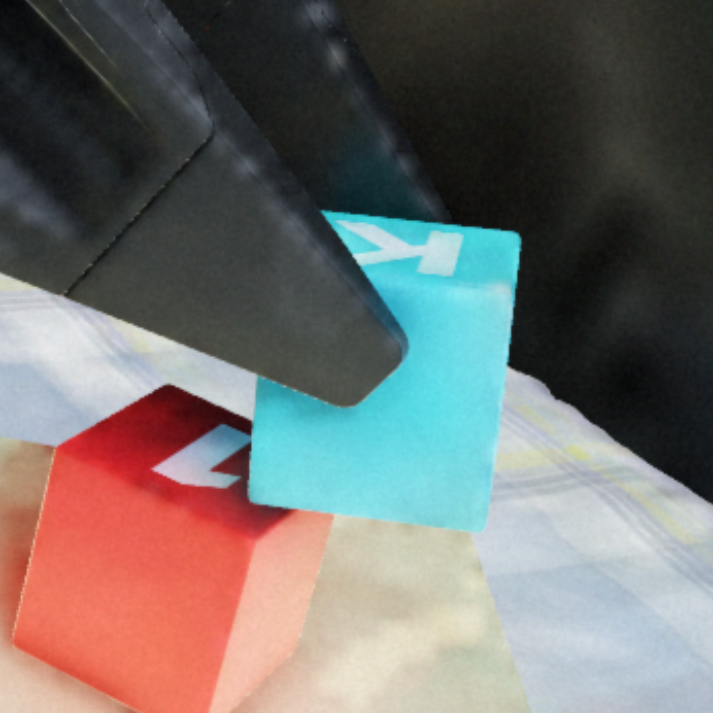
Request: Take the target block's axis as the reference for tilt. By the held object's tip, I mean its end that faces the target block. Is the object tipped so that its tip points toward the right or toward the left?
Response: Its tip points toward the right.
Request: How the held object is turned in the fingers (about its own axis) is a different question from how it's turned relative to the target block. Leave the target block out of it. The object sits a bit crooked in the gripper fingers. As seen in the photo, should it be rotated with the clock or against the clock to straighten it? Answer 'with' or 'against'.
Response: with
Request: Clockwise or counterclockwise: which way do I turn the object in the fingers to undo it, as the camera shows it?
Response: clockwise
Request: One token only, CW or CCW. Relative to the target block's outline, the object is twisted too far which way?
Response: CCW
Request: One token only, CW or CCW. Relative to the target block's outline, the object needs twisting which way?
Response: CW
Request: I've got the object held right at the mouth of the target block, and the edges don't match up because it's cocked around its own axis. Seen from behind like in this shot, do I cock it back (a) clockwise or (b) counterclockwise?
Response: a
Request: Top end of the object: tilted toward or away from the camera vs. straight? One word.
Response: away
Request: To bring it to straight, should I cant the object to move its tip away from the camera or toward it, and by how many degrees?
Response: Tip away from the camera, 3°
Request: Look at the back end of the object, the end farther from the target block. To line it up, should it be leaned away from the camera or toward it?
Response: Toward it
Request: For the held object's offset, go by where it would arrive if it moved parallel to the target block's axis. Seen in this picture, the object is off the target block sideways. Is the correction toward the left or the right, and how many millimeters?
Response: Toward the left, 22 mm
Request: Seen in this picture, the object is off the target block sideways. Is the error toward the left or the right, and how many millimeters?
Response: Toward the right, 22 mm
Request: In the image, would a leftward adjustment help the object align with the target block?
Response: Yes
